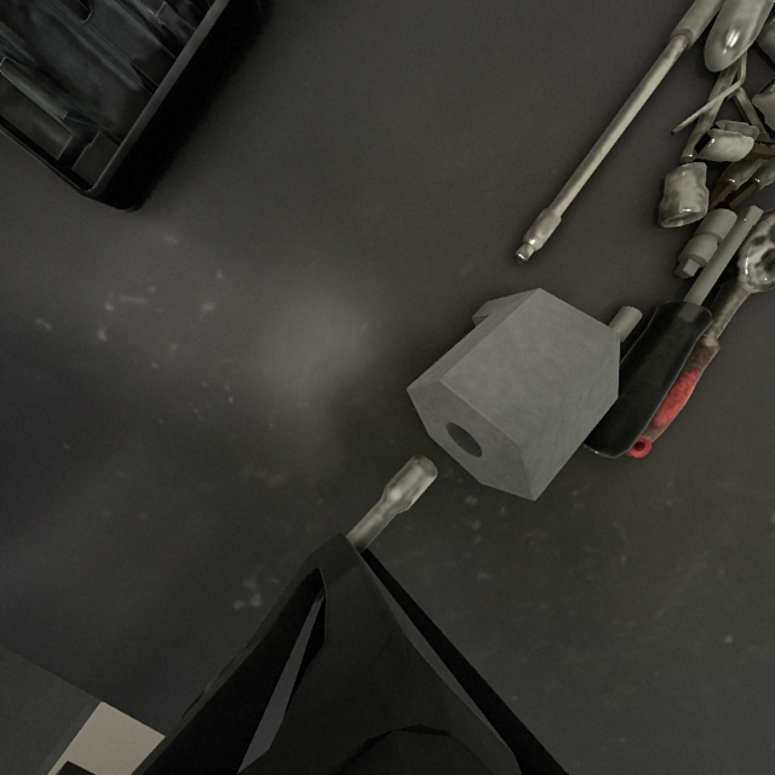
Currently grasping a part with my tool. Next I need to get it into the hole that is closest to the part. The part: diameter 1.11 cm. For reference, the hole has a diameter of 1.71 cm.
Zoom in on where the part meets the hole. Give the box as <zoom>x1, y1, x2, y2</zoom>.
<zoom>300, 390, 480, 570</zoom>
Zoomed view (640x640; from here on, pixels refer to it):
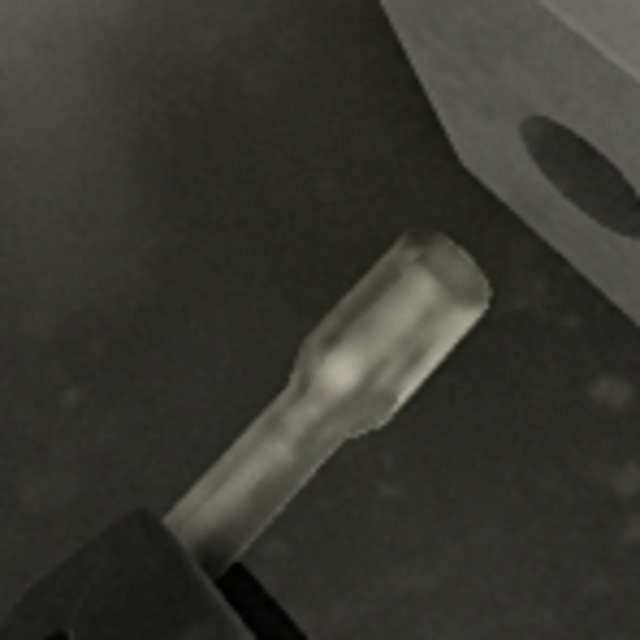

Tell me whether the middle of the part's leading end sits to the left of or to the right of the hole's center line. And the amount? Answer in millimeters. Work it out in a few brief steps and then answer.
Leading end at (455, 259), hole at (582, 176)
Gap along the axis ≈ 15.0 mm
Pushed straight in, it lands at (550, 164)
Its miss has a component of 31.8 px to the left
Scale that way ≈ 9.74 px/mm
Offset = 31.8 / 9.74 = 3.3 mm
Answer: left, 3.3 mm

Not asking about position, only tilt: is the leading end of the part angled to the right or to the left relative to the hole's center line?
left

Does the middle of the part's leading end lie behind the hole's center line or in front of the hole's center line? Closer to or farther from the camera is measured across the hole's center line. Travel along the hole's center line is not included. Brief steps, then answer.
Leading end at (455, 259), hole at (582, 176)
Gap along the axis ≈ 15.0 mm
Pushed straight in, it lands at (550, 164)
Its miss has a component of 12.9 px away from the viewer
Scale that way ≈ 3.22 px/mm
Offset = 12.9 / 3.22 = 4.0 mm
Answer: behind
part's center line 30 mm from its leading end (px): (249, 484)
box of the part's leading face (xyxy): [414, 220, 497, 299]
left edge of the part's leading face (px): (415, 222)
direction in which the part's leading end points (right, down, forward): [0.69, -0.63, 0.35]
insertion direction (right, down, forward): [0.73, -0.62, 0.29]
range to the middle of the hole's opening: 11.9 cm
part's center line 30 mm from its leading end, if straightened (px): (241, 474)
